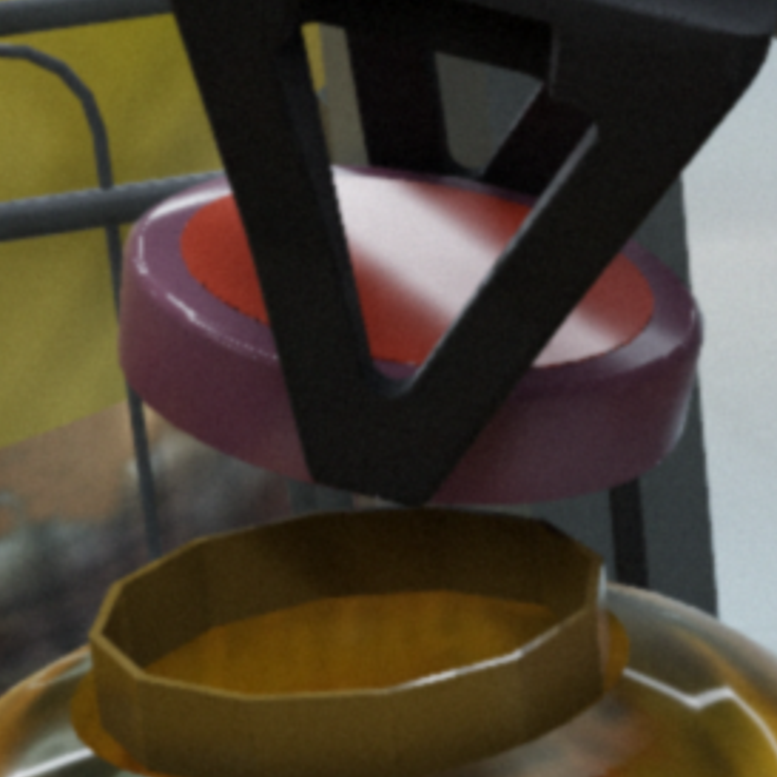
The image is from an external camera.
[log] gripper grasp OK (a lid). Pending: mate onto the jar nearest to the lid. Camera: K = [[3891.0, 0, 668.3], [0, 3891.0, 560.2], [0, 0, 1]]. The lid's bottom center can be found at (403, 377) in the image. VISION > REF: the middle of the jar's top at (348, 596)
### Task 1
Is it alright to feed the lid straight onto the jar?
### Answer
No. Swing the lid's top 13° left and 6° away from the camera, pivoting on its bottom. Shift the lid 10 mm left and 34 mm towards the camera. Then slide it straight on.
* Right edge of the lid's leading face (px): (683, 406)
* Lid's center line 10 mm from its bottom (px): (413, 304)
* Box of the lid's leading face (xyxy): [116, 263, 683, 505]
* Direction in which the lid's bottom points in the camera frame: [-0.16, 0.89, 0.43]
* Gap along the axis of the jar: 16 mm
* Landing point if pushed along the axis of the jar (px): (415, 493)
